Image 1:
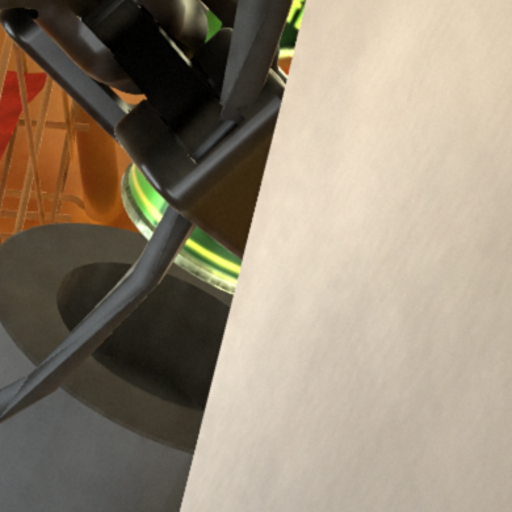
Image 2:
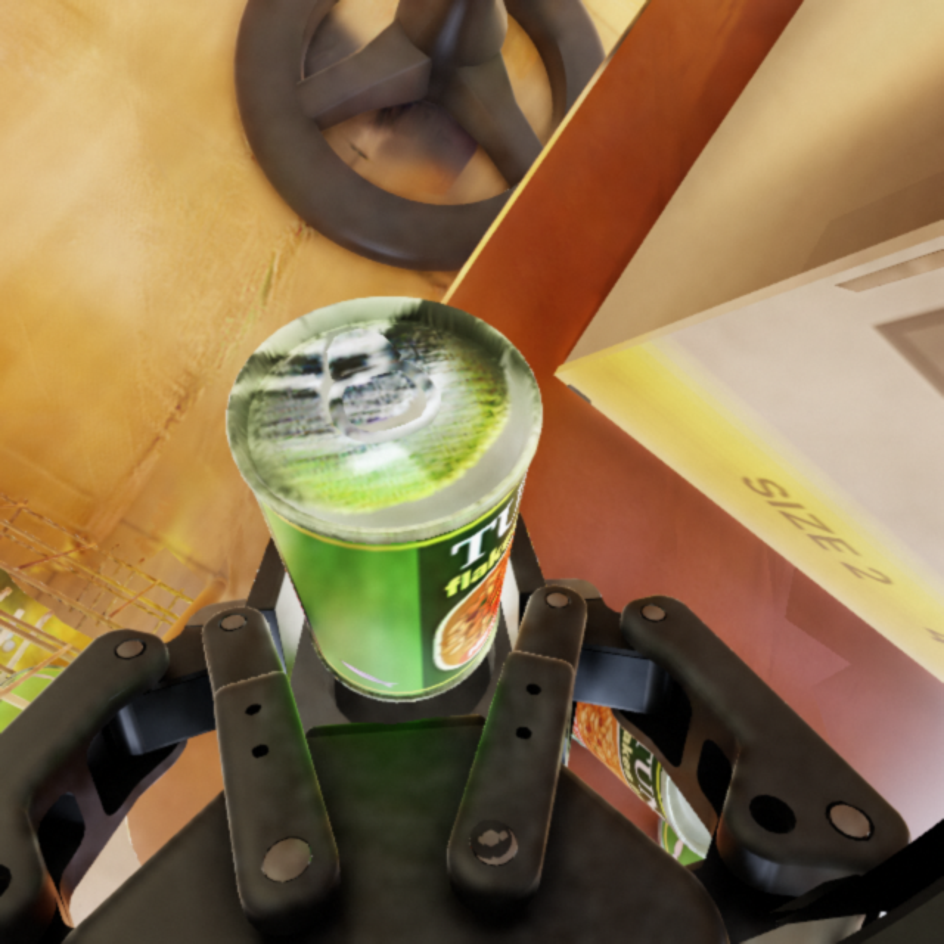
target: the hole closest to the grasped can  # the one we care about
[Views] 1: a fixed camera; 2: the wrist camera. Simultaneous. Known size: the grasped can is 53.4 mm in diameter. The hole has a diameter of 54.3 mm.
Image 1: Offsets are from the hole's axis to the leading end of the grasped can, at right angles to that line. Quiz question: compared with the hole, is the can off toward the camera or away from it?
Away from it

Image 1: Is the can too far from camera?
Yes

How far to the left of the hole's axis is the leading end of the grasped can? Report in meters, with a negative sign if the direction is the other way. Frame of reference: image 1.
-0.002

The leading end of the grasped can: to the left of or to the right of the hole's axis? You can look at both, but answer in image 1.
Right

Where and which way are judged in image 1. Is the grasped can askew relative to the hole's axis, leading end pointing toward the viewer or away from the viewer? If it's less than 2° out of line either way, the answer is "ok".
ok

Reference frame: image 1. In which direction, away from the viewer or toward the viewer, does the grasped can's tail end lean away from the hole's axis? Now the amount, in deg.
Toward, 1°
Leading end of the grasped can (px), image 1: [231, 232]
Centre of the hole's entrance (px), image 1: [169, 335]
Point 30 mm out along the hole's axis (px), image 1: [223, 227]
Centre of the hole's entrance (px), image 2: [409, 650]
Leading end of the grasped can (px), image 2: [404, 605]
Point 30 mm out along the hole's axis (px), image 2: [404, 613]
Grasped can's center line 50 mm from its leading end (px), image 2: [396, 513]
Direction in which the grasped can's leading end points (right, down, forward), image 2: [-0.05, 0.57, 0.82]
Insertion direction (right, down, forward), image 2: [-0.03, 0.57, 0.82]
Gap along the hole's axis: 0.029 m
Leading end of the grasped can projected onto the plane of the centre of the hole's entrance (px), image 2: [409, 642]
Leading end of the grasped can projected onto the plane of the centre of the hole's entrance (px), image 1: [179, 336]

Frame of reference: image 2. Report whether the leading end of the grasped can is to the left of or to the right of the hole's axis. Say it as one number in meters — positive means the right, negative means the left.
0.000

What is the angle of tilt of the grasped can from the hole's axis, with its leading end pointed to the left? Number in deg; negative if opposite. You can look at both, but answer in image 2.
1

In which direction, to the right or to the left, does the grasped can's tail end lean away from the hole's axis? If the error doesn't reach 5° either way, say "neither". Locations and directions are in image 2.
neither
